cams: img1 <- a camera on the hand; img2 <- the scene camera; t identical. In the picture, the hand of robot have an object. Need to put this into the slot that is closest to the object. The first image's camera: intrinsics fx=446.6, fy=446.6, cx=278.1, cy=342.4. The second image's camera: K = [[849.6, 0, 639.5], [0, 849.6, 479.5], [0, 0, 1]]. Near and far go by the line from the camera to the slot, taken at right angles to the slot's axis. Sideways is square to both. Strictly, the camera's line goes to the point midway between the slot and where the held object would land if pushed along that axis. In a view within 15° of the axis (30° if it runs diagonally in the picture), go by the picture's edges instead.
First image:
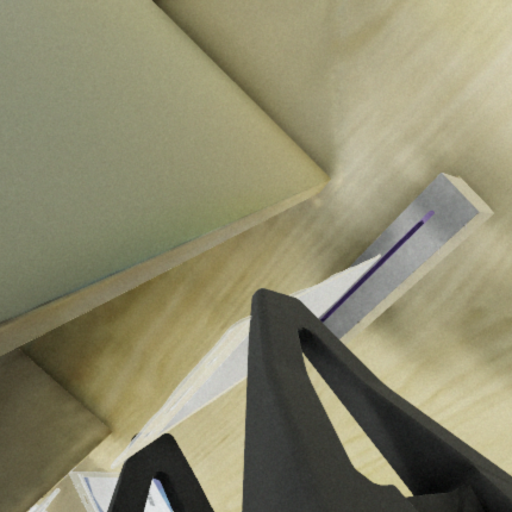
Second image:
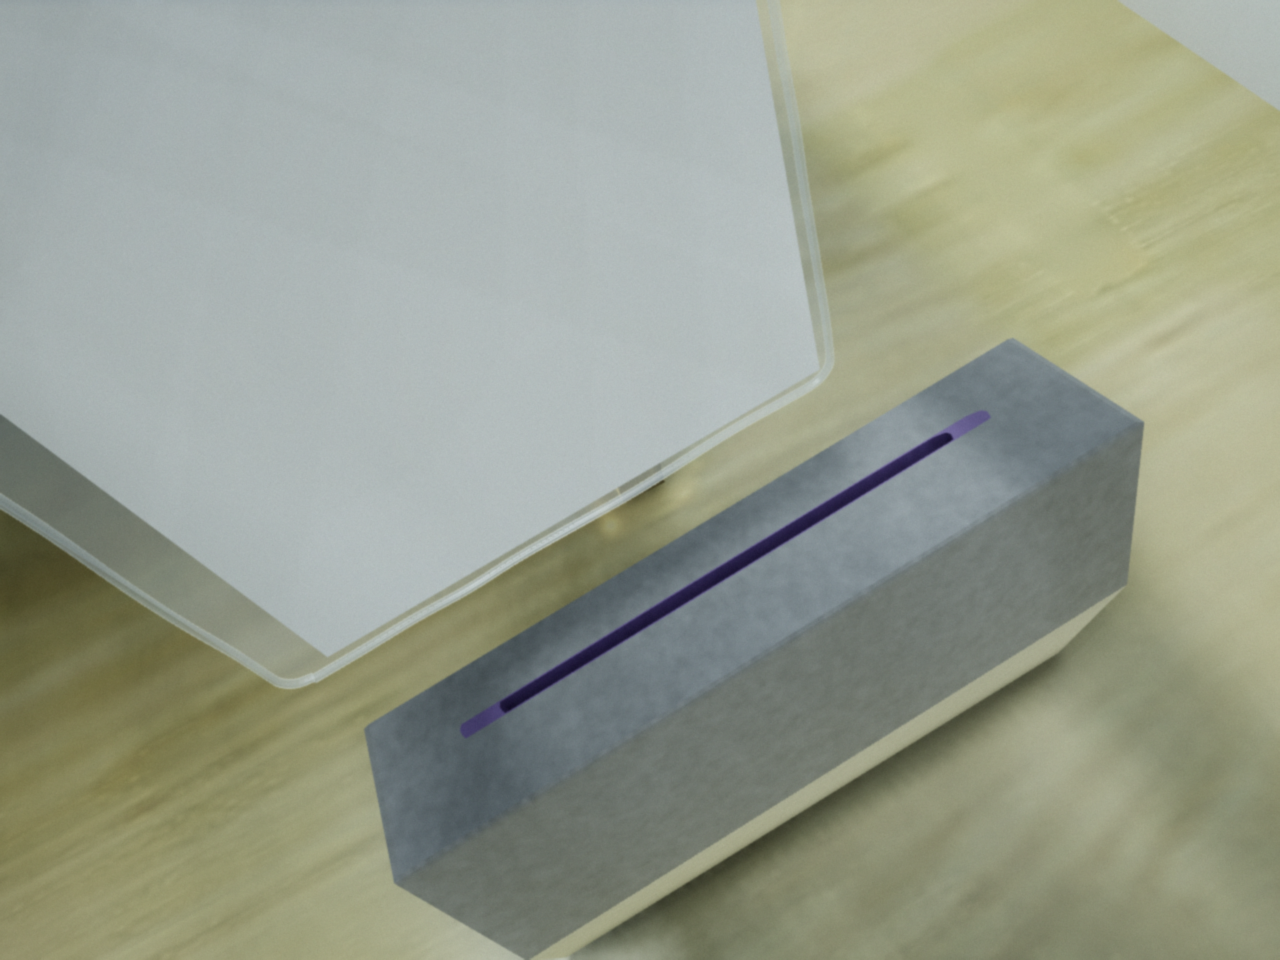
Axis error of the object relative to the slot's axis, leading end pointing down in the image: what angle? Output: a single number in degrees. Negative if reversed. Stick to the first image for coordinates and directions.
-6
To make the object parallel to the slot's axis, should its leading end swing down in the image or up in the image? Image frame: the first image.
down
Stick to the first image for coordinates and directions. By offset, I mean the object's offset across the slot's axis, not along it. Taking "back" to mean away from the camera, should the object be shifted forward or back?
forward
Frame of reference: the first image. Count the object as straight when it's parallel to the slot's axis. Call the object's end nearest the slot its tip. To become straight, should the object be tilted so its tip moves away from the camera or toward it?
It should be tilted so its tip moves toward the camera.
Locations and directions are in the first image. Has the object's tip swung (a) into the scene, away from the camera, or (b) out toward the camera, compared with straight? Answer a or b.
a
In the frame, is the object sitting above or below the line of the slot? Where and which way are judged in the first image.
Below
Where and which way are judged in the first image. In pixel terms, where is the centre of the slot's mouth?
(367, 275)
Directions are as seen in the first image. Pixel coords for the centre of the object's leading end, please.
(328, 307)
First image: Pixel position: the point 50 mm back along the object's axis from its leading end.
(280, 336)
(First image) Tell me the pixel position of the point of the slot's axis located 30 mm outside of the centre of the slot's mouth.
(342, 282)
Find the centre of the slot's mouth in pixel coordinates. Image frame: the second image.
(729, 568)
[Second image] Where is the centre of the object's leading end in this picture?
(572, 531)
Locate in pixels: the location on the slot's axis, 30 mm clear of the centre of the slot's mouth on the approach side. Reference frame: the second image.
(663, 426)
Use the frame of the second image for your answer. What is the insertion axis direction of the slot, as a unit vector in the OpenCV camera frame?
[0.34, 0.64, 0.69]
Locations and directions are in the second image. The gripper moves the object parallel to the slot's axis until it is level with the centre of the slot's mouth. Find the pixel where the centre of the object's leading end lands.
(644, 641)
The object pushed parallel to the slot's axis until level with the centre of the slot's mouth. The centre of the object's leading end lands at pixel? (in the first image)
(350, 299)
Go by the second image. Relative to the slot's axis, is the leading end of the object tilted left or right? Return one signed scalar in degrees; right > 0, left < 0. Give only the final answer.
-1
